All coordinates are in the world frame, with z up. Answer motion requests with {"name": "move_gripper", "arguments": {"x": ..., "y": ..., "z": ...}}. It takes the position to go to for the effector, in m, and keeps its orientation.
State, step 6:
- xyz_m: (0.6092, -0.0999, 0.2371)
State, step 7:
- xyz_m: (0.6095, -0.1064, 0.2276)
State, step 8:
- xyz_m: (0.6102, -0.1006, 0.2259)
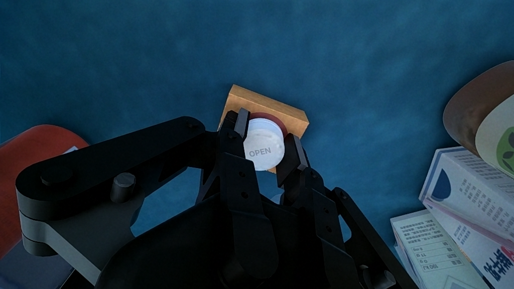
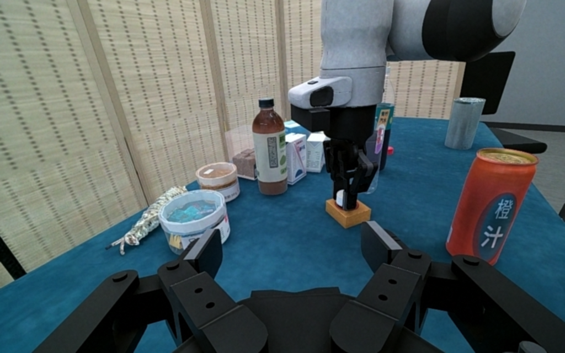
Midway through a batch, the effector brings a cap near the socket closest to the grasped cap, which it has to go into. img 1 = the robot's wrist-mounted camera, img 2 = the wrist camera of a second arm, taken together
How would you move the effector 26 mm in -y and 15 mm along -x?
{"name": "move_gripper", "arguments": {"x": 0.5952, "y": -0.1266, "z": 0.2259}}
